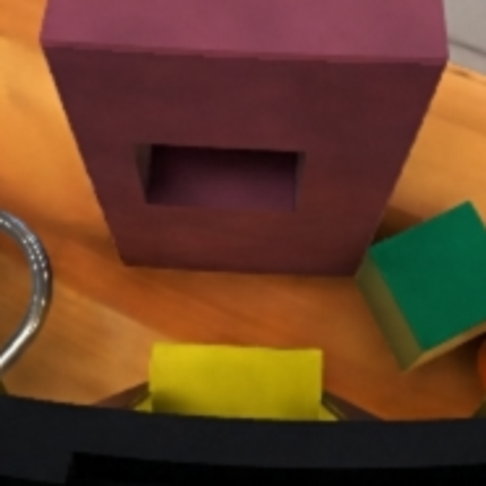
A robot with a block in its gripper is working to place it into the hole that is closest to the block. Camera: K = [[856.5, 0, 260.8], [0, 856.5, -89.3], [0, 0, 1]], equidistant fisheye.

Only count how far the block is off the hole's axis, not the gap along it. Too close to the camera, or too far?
Too far.
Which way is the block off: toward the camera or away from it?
Away from the camera, 2.3 mm.
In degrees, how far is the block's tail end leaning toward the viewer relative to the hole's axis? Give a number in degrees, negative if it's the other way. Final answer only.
-6
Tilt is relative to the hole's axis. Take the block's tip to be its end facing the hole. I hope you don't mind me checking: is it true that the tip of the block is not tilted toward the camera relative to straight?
No
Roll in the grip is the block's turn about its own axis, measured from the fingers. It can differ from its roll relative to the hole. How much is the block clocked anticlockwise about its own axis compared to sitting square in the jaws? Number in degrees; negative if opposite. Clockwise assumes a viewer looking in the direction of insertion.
2
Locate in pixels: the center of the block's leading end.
(239, 352)
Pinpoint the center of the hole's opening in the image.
(219, 180)
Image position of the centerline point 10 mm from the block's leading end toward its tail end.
(236, 404)
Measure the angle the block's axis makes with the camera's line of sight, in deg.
85 deg
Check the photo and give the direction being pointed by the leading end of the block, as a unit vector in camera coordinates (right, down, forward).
[0.04, -0.83, 0.56]
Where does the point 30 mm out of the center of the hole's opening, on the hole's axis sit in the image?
(210, 324)
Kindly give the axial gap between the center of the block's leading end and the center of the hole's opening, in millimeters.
34.7 mm
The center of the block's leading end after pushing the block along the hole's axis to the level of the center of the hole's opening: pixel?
(246, 186)
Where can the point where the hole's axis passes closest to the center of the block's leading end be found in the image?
(209, 348)
